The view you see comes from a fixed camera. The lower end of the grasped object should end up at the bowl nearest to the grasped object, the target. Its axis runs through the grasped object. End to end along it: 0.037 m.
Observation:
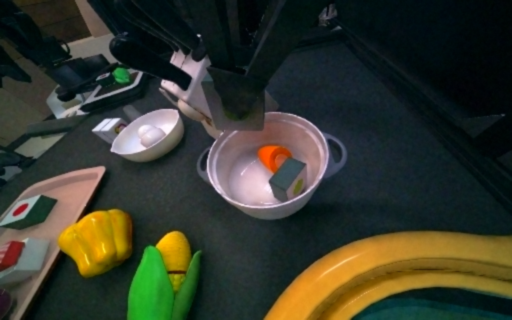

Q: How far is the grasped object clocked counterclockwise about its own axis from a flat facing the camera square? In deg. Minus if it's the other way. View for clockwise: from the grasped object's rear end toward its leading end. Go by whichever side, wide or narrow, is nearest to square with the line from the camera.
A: -14
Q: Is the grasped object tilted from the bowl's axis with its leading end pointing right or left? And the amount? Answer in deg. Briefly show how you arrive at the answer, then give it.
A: Leading end at (241, 122)
10 mm back along its center line: (239, 111)
If it were straight, that would be at (238, 111)
The difference has a component of 1.8 px right
At about 1.33 px/mm, that's 1.8 / 1.33 = 1.4 mm
Its rear end leans asin(1.4 / 10) = 8° that way, so its leading end points left
Final answer: 8° left
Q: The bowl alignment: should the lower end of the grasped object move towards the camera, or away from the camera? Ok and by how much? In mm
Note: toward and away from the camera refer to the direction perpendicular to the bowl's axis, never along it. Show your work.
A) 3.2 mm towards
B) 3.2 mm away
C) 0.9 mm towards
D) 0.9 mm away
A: Leading end at (241, 122), bowl at (263, 149)
Gap along the axis ≈ 35.4 mm
Pushed straight in, it lands at (250, 150)
Its miss has a component of 2.4 px away from the camera
Scale that way ≈ 0.76 px/mm
Offset = 2.4 / 0.76 = 3.2 mm
Final answer: A
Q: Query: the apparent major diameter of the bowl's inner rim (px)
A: 119
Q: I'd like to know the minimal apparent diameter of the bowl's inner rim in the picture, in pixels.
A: 91
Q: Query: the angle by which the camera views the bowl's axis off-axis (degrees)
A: 42
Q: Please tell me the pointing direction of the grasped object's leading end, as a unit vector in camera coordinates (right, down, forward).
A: [0.05, 0.61, 0.79]
